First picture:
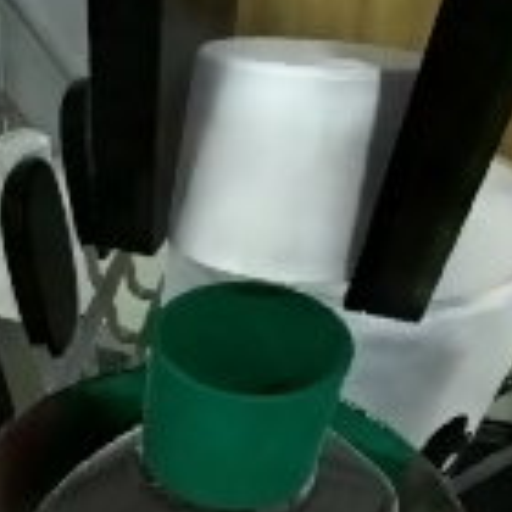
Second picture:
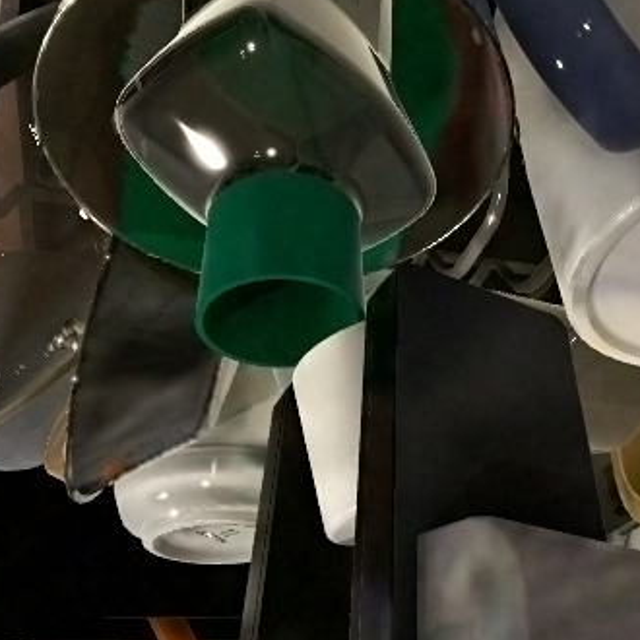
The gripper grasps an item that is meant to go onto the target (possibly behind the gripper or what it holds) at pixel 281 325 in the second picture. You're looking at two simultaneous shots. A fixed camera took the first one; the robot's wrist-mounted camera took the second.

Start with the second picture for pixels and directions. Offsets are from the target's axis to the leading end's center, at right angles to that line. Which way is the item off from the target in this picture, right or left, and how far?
Right, 13 mm
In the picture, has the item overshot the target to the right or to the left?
It has overshot to the right.
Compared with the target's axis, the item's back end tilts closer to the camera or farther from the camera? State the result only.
farther
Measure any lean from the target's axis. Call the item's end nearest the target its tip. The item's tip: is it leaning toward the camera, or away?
toward
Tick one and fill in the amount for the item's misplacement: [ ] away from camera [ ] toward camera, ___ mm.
Away from camera, 4 mm
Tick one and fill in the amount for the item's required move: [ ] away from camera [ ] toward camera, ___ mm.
Toward camera, 4 mm
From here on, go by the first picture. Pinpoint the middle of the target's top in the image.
[249, 336]
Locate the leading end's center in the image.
[273, 244]
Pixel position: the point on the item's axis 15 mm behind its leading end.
[310, 88]
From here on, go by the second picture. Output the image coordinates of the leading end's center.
[387, 358]
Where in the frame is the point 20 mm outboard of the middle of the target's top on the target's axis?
[274, 496]
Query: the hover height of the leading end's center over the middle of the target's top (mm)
3 mm
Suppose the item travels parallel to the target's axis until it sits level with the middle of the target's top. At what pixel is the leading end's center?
[385, 338]
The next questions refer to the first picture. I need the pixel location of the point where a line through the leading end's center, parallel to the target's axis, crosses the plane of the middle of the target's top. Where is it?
[268, 267]
